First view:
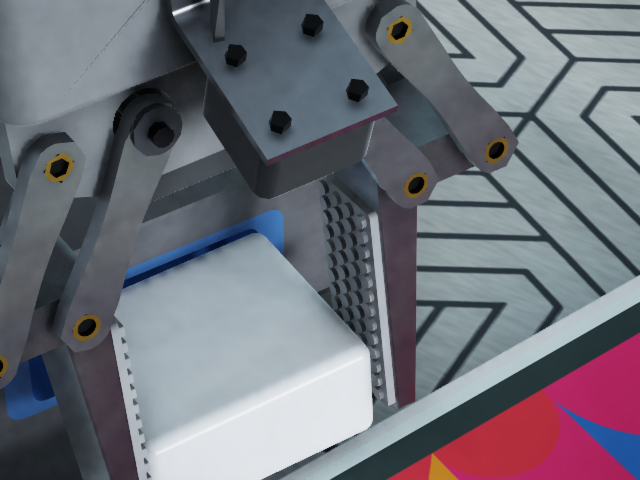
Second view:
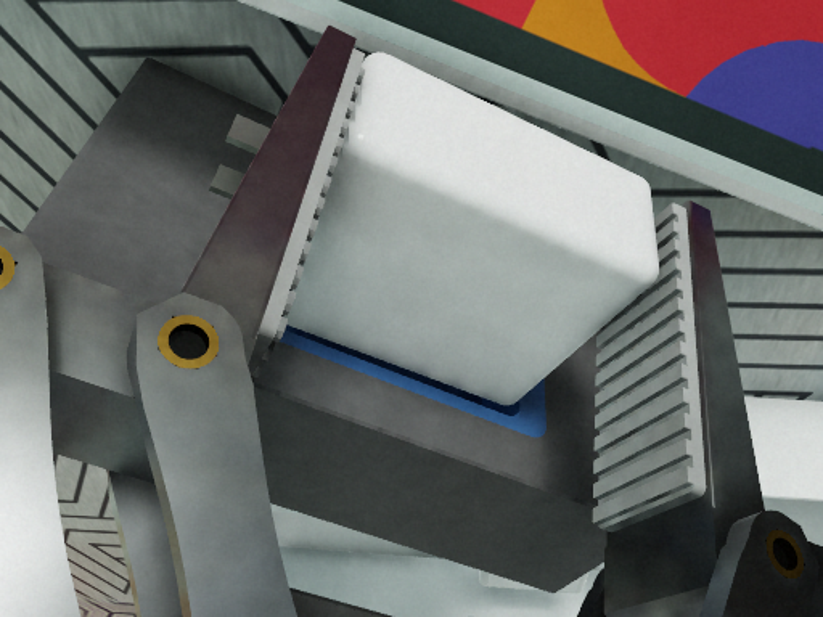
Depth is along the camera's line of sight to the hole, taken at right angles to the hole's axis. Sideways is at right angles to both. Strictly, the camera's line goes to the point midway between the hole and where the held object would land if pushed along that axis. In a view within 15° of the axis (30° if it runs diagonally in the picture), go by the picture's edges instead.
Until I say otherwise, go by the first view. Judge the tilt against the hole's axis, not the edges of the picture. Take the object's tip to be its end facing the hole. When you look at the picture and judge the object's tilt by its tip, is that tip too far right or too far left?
The tip is too far left.

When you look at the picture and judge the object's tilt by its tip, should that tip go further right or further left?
The tip should go further right.

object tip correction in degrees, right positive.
2.8

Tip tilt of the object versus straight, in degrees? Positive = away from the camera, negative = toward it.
+4.9°

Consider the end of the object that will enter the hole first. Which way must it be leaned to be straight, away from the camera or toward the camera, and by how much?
Toward the camera, 4.9°

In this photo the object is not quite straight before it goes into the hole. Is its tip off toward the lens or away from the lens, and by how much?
Away from the lens, 4.9°

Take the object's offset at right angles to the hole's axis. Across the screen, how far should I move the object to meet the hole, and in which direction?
2.4 mm to the left

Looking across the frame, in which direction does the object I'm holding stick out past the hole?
To the right.

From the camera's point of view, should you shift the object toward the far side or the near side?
The far side
